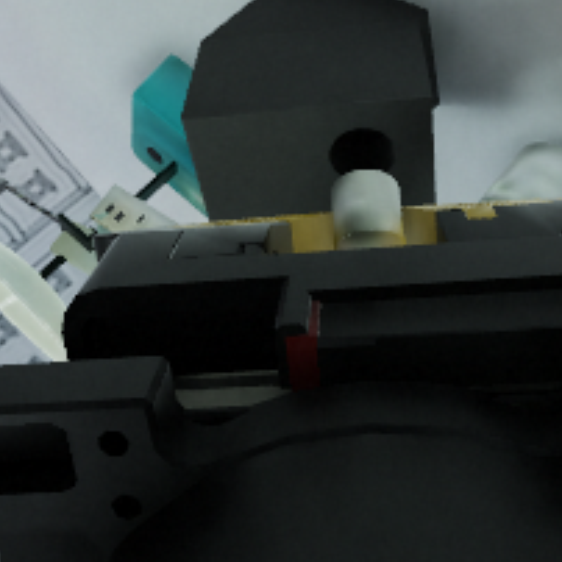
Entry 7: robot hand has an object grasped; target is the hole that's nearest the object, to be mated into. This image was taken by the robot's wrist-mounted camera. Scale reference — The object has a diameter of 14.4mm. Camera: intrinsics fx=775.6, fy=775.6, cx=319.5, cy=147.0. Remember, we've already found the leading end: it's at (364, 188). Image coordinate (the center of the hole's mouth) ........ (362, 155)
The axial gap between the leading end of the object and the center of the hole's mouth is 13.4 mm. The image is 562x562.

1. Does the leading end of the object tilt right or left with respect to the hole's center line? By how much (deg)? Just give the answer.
1° left

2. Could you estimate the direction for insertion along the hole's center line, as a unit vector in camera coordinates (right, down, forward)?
[0.01, -0.60, 0.80]

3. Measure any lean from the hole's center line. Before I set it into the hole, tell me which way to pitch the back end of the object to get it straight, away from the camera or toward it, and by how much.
Toward the camera by 14°

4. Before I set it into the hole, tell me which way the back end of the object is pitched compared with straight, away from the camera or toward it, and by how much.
Away from the camera by 14°

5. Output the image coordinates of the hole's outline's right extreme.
(395, 153)

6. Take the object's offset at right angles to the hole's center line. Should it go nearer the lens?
No

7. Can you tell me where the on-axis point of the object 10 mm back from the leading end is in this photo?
(367, 228)

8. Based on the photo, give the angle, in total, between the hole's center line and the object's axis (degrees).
14
